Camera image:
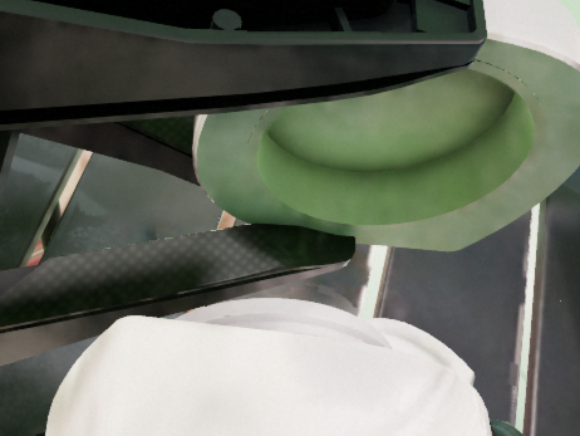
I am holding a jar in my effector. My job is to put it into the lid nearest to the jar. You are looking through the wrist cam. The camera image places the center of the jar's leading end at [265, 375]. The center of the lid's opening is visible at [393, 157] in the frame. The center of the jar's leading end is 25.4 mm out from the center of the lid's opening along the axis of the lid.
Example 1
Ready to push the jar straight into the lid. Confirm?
Not yet. Swing the jar's back end 11° further from the camera, pivoting on its leading end. Shift the jar 20.0 mm to the right and 12.9 mm nearer to the camera. Then slide it straight in.
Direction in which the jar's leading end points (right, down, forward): [-0.02, -0.72, 0.69]
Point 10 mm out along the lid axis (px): [402, 219]
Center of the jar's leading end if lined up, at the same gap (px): [418, 328]
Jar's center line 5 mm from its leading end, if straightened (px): [267, 412]
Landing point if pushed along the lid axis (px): [261, 216]
